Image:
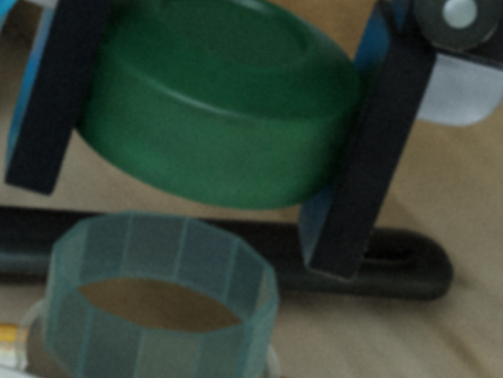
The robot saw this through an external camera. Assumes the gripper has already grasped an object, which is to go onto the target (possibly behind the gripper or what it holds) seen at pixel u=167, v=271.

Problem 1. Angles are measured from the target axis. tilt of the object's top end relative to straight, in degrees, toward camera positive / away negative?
-3°
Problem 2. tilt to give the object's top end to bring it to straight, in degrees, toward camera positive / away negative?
+3°
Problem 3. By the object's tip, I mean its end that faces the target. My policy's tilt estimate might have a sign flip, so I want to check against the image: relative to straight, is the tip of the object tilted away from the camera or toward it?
The tip is tilted toward the camera.
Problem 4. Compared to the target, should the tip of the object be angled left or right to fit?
Right.
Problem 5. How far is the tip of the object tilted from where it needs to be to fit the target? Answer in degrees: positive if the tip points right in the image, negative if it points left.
-6°
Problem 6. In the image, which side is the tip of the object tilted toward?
Left
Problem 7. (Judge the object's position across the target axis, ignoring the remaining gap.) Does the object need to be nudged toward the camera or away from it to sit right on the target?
Toward it
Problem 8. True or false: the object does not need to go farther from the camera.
True
